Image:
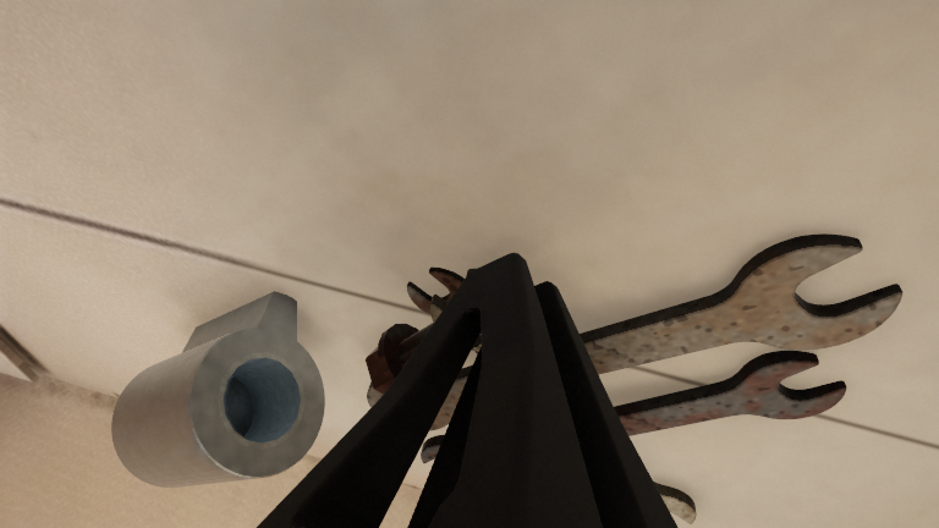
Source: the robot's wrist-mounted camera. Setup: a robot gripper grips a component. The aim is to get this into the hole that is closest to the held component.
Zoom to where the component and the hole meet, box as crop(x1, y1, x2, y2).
crop(190, 228, 490, 528)
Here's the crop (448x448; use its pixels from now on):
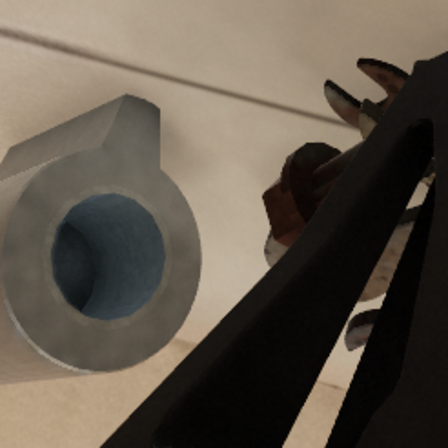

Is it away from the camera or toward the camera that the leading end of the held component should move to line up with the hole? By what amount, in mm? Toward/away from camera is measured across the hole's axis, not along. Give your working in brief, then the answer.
Leading end at (296, 216), hole at (111, 255)
Gap along the axis ≈ 37.1 mm
Pushed straight in, it lands at (167, 249)
Its miss has a component of 56.7 px away from the camera
Scale that way ≈ 4.77 px/mm
Offset = 56.7 / 4.77 = 11.9 mm
=> toward, 11.9 mm

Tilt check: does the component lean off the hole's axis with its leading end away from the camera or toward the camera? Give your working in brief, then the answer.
Leading end at (296, 216)
10 mm back along its center line: (337, 192)
If it were straight, that would be at (338, 206)
The difference has a component of 3.8 px away from the camera
At about 4.38 px/mm, that's 3.8 / 4.38 = 0.9 mm
Its rear end leans asin(0.9 / 10) = 5° that way, so its leading end points toward the camera
=> toward

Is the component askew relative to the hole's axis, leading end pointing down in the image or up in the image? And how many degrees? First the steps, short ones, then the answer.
Leading end at (296, 216)
10 mm back along its center line: (337, 192)
If it were straight, that would be at (338, 206)
The difference has a component of 13.6 px up in the image
At about 6.31 px/mm, that's 13.6 / 6.31 = 2.2 mm
Its rear end leans asin(2.2 / 10) = 13° that way, so its leading end points down in the image
=> down, 13 deg
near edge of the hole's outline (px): (51, 270)
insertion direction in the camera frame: [-0.75, 0.28, 0.59]
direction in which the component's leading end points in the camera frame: [-0.73, 0.48, 0.48]
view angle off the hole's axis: 31 deg
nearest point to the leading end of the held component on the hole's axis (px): (239, 221)
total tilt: 13 deg
